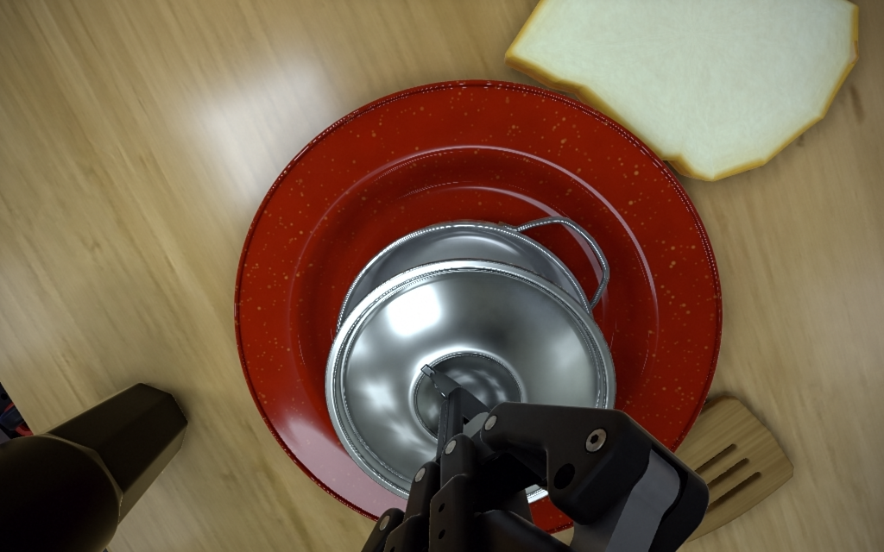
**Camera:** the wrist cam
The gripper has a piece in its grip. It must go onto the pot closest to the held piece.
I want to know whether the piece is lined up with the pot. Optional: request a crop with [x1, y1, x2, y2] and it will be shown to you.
[310, 32, 830, 552]
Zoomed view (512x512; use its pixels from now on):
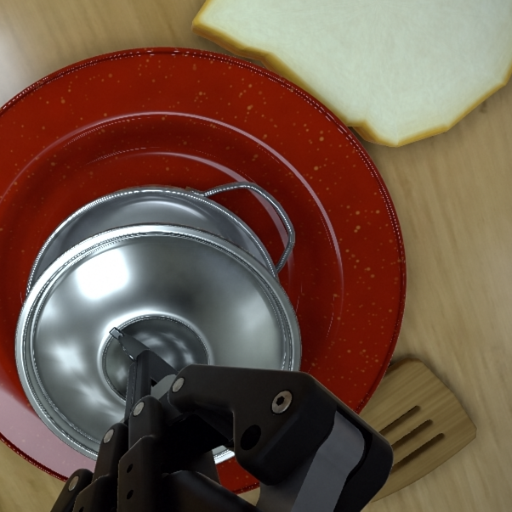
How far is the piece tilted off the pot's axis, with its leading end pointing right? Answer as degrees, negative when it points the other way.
0
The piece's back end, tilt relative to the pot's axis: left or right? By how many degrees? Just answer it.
0°
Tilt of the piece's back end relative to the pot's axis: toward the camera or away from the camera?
away
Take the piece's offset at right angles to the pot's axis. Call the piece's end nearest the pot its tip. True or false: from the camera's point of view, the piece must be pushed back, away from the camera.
False
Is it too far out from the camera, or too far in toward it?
Too far out from the camera, 10 mm.
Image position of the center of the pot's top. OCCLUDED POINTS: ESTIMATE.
(151, 316)
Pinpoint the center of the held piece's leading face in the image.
(155, 353)
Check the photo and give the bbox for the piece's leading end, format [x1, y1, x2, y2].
[28, 230, 285, 457]
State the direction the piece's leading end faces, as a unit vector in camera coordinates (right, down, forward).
[0.05, -0.31, 0.95]
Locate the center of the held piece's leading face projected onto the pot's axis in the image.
(151, 330)
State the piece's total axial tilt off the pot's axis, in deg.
5
